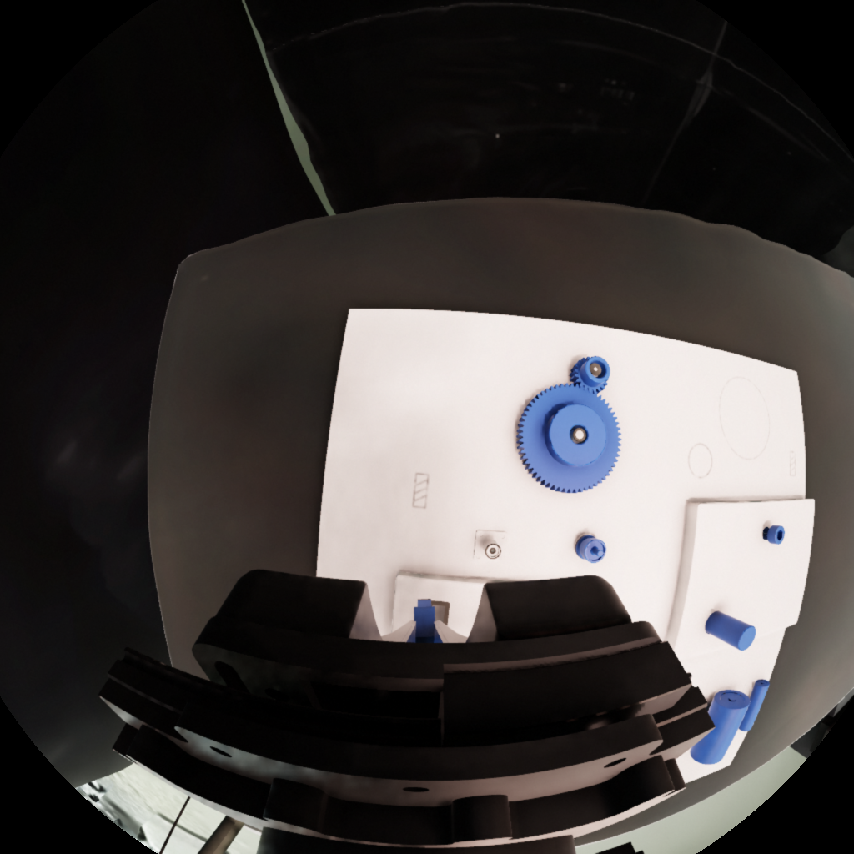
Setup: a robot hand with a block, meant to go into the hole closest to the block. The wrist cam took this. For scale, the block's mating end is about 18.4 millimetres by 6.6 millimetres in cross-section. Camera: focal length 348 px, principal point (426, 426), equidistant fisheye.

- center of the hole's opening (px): (436, 620)
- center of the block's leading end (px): (424, 614)
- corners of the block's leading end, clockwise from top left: (417, 599), (431, 598), (432, 628), (419, 628)
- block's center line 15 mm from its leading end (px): (424, 631)
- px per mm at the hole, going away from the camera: 1.6
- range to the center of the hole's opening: 20.4 cm
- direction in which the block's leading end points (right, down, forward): [-0.01, -0.04, 1.00]
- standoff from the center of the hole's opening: 21.0 mm
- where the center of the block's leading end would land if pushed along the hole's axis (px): (428, 601)
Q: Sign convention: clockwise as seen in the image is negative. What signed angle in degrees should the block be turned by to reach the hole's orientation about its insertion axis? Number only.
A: -7
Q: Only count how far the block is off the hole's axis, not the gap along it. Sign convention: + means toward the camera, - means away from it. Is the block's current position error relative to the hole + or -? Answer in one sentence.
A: The error is +.
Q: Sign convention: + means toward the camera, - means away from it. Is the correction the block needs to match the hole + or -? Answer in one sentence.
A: The correction is -.
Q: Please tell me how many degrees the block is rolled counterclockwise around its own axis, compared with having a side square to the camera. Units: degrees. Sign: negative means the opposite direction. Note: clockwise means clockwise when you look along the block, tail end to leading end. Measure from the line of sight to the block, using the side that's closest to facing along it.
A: 2
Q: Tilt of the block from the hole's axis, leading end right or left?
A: left
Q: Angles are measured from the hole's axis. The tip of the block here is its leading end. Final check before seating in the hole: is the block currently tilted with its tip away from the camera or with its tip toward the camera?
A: It is tilted with its tip 11° toward the camera.
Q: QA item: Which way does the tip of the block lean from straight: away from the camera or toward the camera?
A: The tip leans 11° toward the camera.
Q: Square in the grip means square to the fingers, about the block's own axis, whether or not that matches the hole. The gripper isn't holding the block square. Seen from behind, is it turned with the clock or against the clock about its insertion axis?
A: It's turned against the clock.
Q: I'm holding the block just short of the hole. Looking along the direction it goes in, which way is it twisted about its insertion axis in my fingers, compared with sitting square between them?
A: Counterclockwise
